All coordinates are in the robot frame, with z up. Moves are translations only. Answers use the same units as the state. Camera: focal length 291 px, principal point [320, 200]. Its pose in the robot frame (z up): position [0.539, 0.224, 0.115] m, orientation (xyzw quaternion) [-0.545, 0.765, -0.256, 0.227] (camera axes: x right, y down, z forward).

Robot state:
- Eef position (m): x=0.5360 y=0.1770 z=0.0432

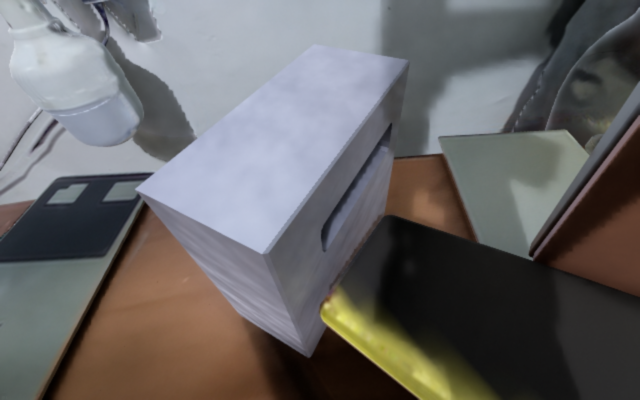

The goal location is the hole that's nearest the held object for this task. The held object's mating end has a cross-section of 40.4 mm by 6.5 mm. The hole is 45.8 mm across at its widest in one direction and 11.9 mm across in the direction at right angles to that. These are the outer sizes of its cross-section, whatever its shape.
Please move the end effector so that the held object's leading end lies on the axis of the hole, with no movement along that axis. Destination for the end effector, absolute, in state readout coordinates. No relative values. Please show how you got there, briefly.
Now at x=0.5360 y=0.1770 z=0.0432
Move by x=0.0105 y=-0.0113 z=0.0163
x: 0.5360 + 0.0105 = 0.5465
y: 0.1770 - 0.0113 = 0.1657
z: 0.0432 + 0.0163 = 0.0595
Answer: x=0.5465 y=0.1657 z=0.0595
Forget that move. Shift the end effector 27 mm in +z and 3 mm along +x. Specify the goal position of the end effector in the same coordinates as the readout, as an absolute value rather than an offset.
x=0.5390 y=0.1770 z=0.0702
